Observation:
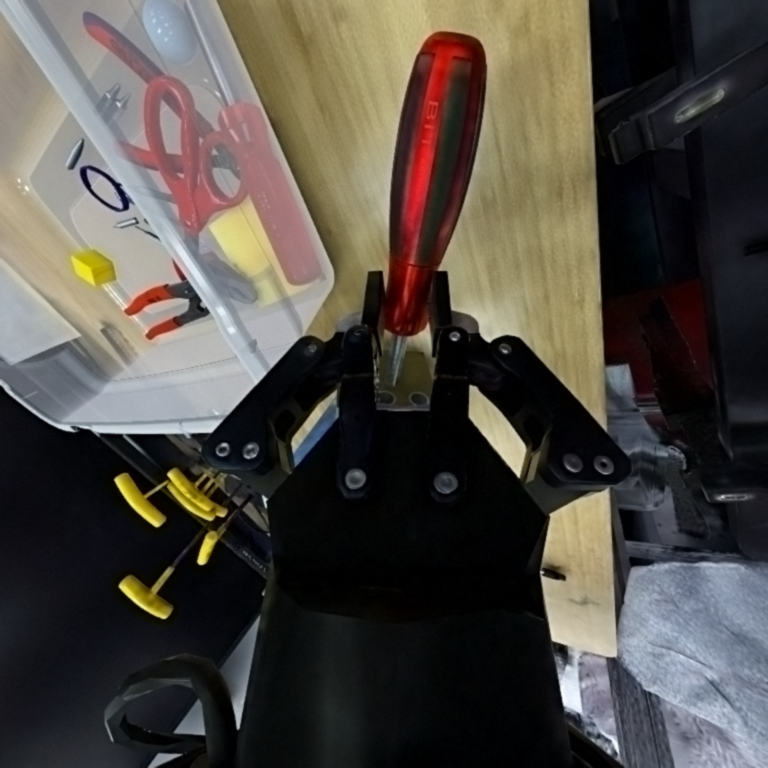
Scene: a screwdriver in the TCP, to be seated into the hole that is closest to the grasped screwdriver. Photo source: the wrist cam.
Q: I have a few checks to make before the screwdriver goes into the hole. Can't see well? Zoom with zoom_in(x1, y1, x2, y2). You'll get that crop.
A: zoom_in(340, 350, 440, 450)
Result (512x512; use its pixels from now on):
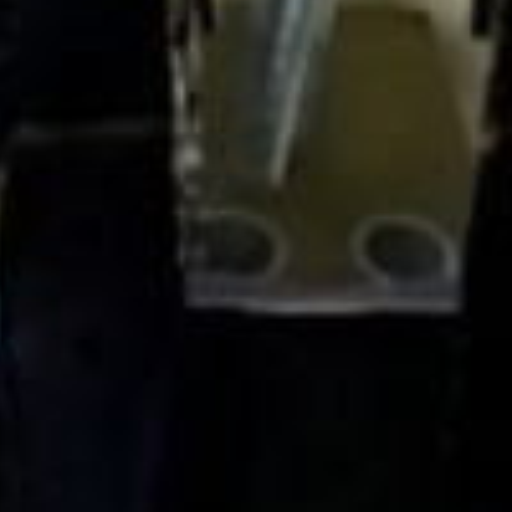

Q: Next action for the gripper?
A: Tilt the screwdriver's back end 4.4° away from the camera, pivoting on its leading end. Shift the screwdriver 2 mm left and 7 mm toward the camera. Then guide it straight in.

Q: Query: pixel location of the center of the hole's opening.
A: x=234, y=246

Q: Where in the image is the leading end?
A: x=262, y=163

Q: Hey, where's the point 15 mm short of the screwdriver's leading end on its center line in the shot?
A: x=276, y=86

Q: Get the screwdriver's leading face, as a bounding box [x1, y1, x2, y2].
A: [226, 137, 298, 190]

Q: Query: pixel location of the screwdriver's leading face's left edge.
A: x=226, y=156

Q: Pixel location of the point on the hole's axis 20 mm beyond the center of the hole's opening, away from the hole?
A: x=254, y=142

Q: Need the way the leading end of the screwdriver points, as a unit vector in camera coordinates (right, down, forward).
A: [-0.11, 0.68, 0.72]

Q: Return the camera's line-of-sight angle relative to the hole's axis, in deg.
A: 45.3°

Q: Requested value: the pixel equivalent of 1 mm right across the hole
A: 7.0

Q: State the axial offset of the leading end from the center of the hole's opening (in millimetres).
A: 11 mm

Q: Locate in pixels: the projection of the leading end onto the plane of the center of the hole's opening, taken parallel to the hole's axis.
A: x=251, y=217

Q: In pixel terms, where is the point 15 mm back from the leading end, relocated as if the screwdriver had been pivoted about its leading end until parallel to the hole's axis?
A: x=279, y=80
